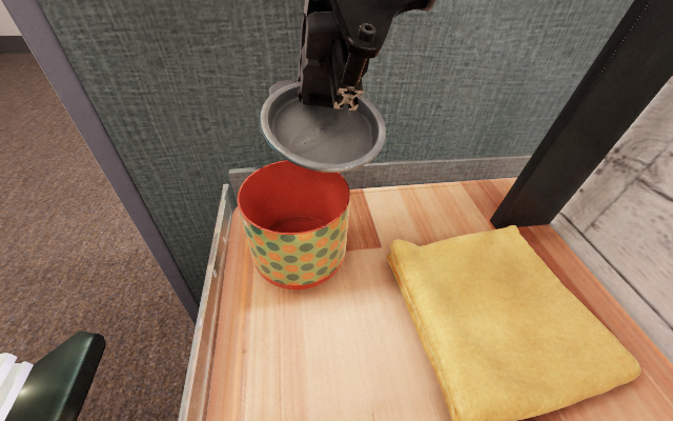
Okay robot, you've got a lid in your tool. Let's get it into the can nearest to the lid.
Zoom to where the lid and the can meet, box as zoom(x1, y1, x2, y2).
zoom(190, 20, 470, 300)
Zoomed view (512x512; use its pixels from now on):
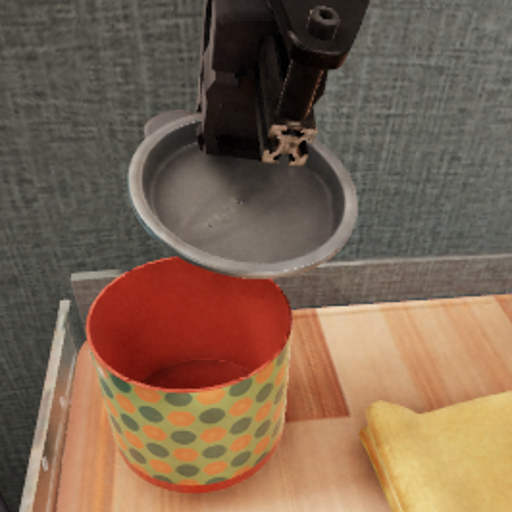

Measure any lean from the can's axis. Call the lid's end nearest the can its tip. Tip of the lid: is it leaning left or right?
Left.

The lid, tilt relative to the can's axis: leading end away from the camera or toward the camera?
Away

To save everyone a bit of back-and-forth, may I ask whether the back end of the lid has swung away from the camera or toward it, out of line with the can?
Toward

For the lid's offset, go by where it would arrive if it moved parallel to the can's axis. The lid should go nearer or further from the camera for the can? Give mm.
Nearer, 16 mm.

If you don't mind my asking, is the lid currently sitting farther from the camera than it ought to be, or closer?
farther

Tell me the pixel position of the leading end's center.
(243, 201)

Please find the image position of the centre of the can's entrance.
(191, 314)

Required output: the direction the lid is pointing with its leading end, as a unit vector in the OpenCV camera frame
[-0.17, 0.52, 0.84]

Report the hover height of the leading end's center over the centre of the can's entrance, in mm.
30 mm

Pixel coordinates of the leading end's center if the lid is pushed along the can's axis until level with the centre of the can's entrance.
(243, 281)

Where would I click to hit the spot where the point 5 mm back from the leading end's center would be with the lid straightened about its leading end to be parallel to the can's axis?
(243, 185)

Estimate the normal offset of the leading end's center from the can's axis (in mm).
24 mm
